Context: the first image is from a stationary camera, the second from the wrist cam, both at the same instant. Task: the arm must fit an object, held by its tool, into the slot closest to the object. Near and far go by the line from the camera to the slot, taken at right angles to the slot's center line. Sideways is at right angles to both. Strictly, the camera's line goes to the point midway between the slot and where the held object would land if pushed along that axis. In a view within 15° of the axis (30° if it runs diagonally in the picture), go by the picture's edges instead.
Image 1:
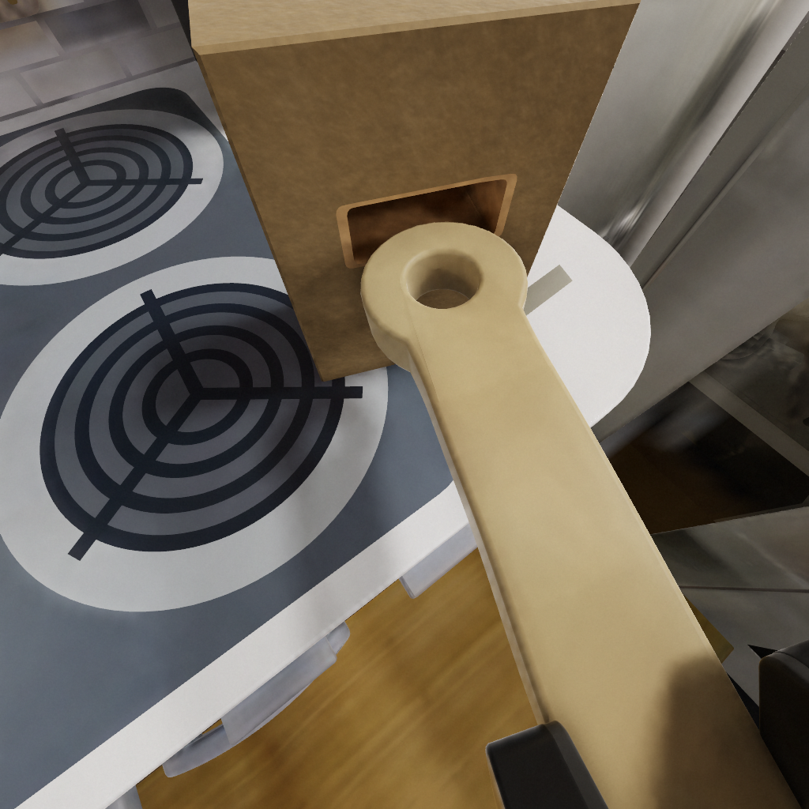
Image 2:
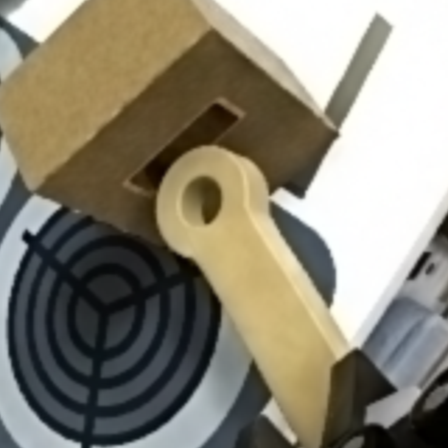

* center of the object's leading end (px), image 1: [417, 245]
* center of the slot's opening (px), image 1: [427, 223]
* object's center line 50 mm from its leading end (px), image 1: [519, 476]
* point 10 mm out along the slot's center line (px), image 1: [444, 258]
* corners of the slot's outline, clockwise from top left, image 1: [345, 206], [509, 177], [493, 236], [354, 265]
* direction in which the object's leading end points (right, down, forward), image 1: [-0.27, -0.85, 0.44]
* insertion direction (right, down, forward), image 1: [-0.28, -0.86, 0.42]
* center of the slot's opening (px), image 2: [184, 149]
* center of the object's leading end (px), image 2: [186, 164]
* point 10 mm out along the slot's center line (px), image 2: [201, 176]
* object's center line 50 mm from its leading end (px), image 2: [277, 315]
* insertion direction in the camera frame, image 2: [-0.44, -0.67, 0.60]
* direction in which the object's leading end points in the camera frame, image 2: [-0.42, -0.67, 0.62]
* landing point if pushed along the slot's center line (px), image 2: [182, 159]
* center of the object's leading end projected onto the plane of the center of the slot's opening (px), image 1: [414, 238]

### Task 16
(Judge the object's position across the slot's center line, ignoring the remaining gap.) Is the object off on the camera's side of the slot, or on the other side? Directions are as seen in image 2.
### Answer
the other side

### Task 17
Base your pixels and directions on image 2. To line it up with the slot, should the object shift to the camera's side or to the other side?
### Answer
the camera's side

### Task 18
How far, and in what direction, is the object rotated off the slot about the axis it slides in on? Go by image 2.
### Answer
6 degrees counterclockwise

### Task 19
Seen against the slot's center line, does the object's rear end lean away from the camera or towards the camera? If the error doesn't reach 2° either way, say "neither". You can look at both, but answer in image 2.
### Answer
neither

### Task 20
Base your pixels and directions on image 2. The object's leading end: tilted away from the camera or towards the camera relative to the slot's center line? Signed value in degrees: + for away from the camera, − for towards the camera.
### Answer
+1

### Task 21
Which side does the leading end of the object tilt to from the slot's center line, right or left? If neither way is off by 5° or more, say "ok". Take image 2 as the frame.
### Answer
ok

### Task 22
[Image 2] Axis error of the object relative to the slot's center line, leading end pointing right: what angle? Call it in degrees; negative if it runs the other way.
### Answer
+1

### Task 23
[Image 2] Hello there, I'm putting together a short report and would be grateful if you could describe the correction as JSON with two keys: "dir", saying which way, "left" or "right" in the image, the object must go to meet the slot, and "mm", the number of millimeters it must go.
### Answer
{"dir": "right", "mm": 1.7}

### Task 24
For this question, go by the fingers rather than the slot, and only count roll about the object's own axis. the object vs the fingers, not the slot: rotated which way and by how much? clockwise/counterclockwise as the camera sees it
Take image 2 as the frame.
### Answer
counterclockwise, 4°

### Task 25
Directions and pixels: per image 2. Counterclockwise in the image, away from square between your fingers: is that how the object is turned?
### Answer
Yes
